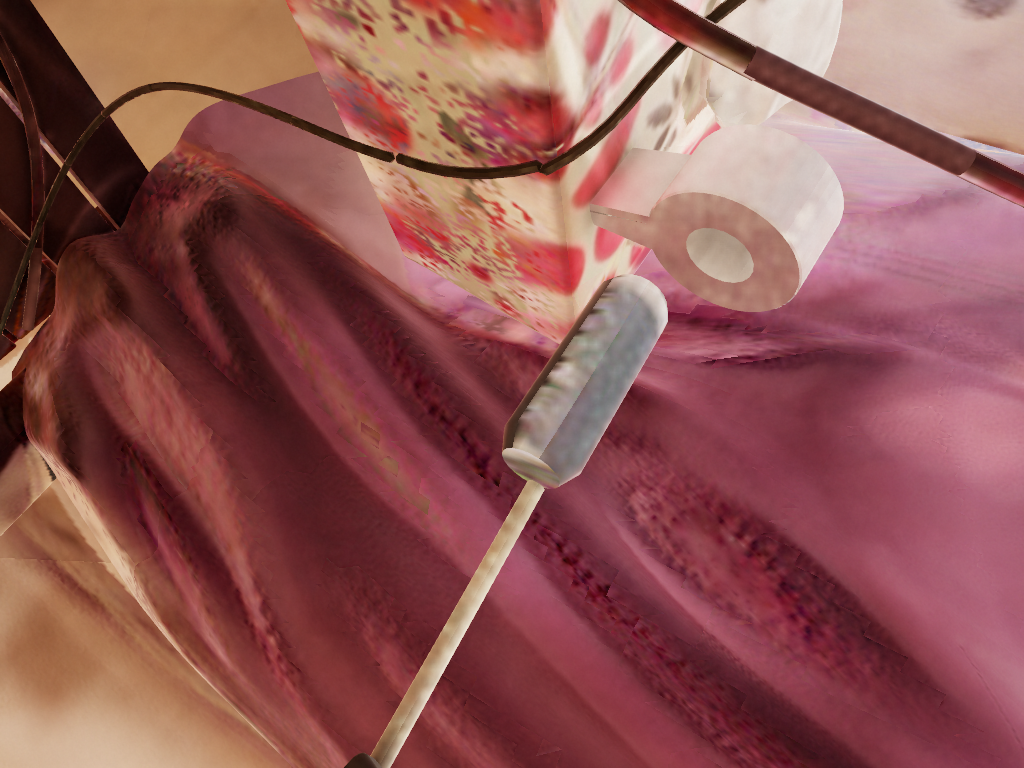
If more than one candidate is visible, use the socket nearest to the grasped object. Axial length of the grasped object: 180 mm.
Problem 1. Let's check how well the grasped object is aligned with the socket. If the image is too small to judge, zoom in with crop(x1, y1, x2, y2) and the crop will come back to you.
crop(310, 20, 870, 580)
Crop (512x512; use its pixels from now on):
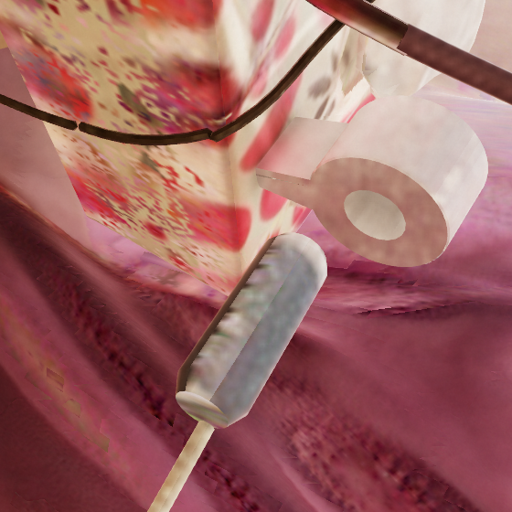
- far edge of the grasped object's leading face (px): [290, 268]
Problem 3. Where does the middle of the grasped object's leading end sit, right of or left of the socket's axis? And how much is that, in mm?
left, 13.0 mm
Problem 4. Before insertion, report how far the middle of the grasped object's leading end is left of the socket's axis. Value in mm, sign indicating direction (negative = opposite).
+13.0
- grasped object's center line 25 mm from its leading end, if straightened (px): [258, 312]
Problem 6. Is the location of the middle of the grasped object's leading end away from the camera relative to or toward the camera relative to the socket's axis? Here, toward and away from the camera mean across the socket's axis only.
toward
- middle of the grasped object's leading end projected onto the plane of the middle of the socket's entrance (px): [352, 178]
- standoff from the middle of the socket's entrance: 33.6 mm
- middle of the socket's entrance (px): [374, 215]
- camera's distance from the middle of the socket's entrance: 22.5 cm
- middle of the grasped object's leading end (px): [300, 252]
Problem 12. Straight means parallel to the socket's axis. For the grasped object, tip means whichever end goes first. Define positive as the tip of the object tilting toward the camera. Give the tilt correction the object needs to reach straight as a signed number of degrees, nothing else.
9
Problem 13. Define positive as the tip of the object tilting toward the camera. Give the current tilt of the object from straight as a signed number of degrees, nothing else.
-9
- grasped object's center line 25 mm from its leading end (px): [266, 309]
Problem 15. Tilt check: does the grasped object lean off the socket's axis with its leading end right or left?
left
